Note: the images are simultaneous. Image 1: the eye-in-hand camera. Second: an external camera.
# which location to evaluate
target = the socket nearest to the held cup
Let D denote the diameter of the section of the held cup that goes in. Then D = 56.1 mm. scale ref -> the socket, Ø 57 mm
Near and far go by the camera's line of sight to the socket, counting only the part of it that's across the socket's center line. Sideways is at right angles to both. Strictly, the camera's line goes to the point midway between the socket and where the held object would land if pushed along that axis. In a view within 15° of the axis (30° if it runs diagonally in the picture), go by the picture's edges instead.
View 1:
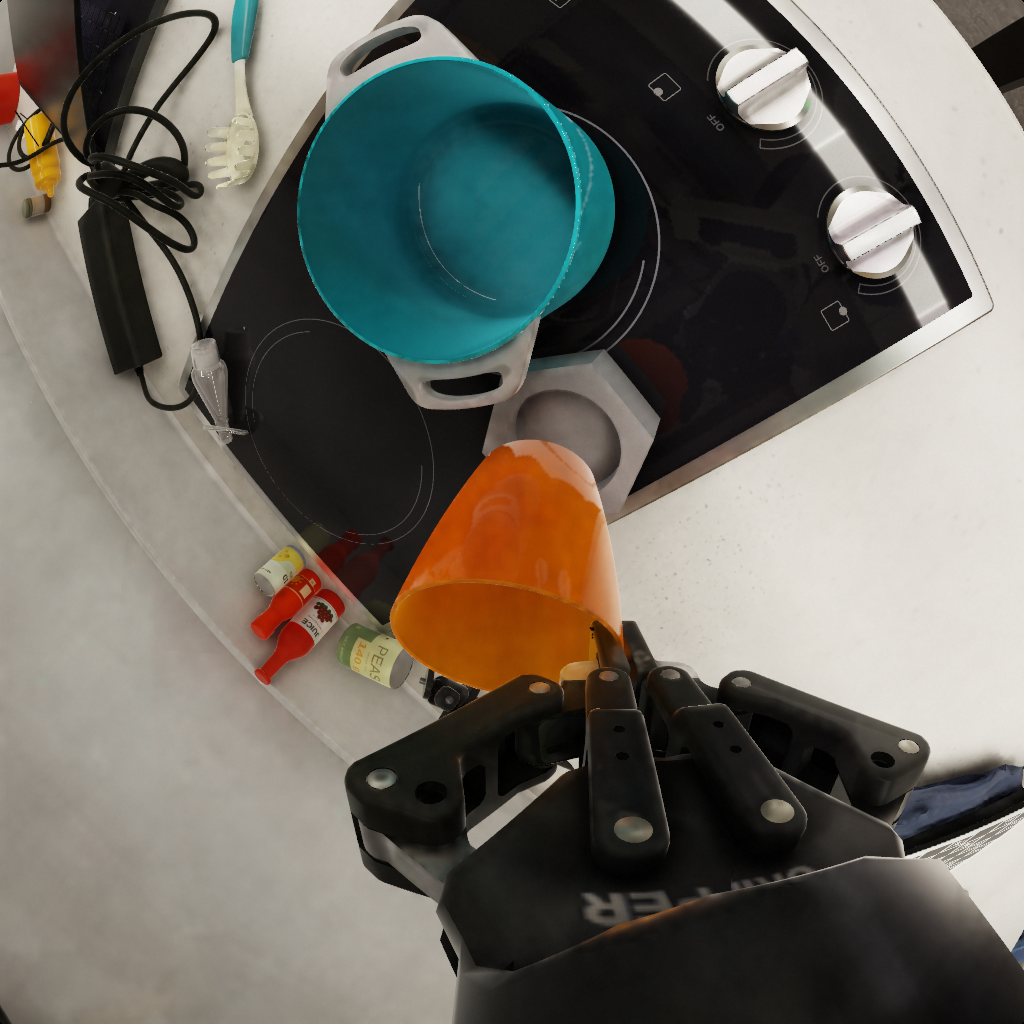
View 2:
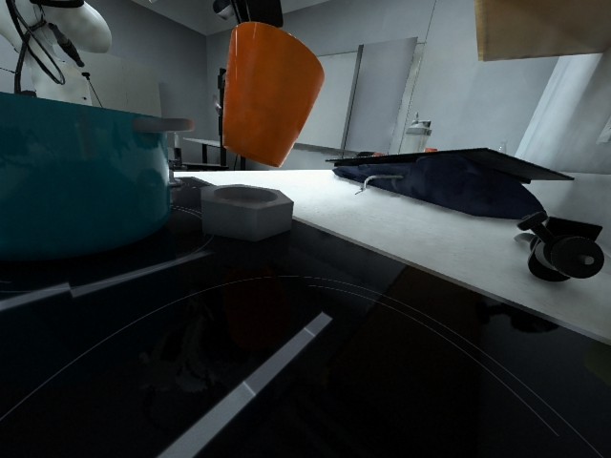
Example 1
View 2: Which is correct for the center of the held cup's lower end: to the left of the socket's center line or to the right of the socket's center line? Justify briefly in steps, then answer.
Leading end at [252, 157], socket at [246, 193]
Gap along the axis ≈ 32.6 mm
Pushed straight in, it lands at [250, 194]
Its miss has a component of 4.0 px to the right
Scale that way ≈ 1.13 px/mm
Offset = 4.0 / 1.13 = 3.5 mm
Answer: Right
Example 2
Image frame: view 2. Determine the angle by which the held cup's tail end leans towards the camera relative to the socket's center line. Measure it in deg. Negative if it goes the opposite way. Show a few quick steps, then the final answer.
If it were straight, the held cup would be seen about 85° from end-on
It's seen about 95° from end-on
Its tail end leans 95 - 85 = 10° further from the camera, so its leading end points nearer to the camera
Answer: -10
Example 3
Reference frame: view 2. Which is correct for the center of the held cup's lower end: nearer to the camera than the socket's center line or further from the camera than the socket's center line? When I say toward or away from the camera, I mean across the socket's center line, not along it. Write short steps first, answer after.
View 2: leading end at [252, 157], socket at [246, 193]
View 1: leading end at [536, 485], socket at [562, 446]
Let g be the gap along the axis, d the offset away from view 2's camera, and s the offset to the right in view 2
s ≈ 3.5 mm
In view 2 it looks 31.3 mm out along the axis: 0.97 g + 0.24 d = 31.3
In view 1 it looks 0.7 mm across the axis (right is positive): 0.84 d + 0.54 s = 0.7
Solving: g = 32.6 mm, d = -1.4 mm
Answer: Nearer
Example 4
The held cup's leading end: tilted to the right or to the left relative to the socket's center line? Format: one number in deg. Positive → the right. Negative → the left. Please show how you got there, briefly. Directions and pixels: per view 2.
Leading end at [252, 157]
50 mm back along its center line: [269, 98]
If it were straight, that would be at [255, 90]
The difference has a component of 15.2 px to the right
At about 1.28 px/mm, that's 15.2 / 1.28 = 11.9 mm
Its tail end leans asin(11.9 / 50) = 14° that way, so its leading end points to the left
Answer: -14
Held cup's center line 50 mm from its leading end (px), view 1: [517, 579]
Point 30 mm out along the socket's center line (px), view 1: [541, 475]
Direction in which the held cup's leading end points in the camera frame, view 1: [0.17, -0.72, 0.67]
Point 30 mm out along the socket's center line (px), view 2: [248, 160]
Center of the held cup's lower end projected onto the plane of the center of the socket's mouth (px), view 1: [559, 452]
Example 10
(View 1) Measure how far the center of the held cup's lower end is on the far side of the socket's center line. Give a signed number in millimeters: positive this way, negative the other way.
3.8
